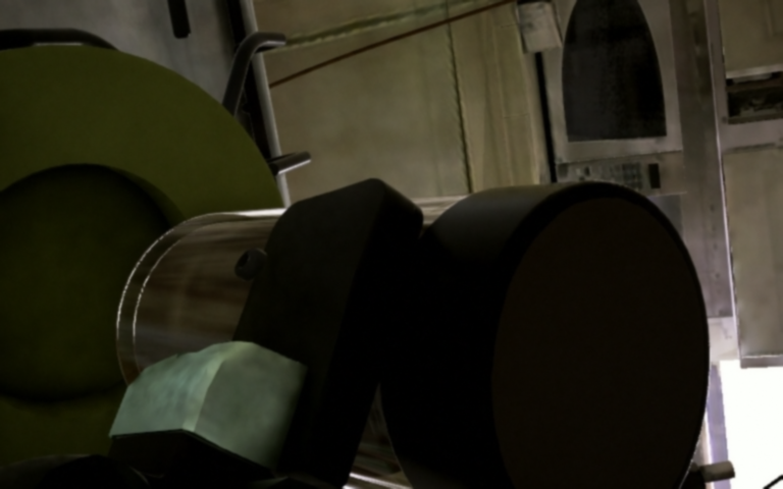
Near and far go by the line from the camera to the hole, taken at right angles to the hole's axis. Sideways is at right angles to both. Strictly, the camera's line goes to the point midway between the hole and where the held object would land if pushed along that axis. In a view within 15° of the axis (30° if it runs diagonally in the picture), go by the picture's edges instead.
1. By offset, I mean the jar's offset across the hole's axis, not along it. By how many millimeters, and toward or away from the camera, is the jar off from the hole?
21.9 mm away from the camera.
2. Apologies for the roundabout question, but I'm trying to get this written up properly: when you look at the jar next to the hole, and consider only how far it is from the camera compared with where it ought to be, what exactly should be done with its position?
Move it closer to the camera
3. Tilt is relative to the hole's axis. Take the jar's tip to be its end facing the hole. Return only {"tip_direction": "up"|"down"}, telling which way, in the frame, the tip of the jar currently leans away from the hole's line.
{"tip_direction": "down"}
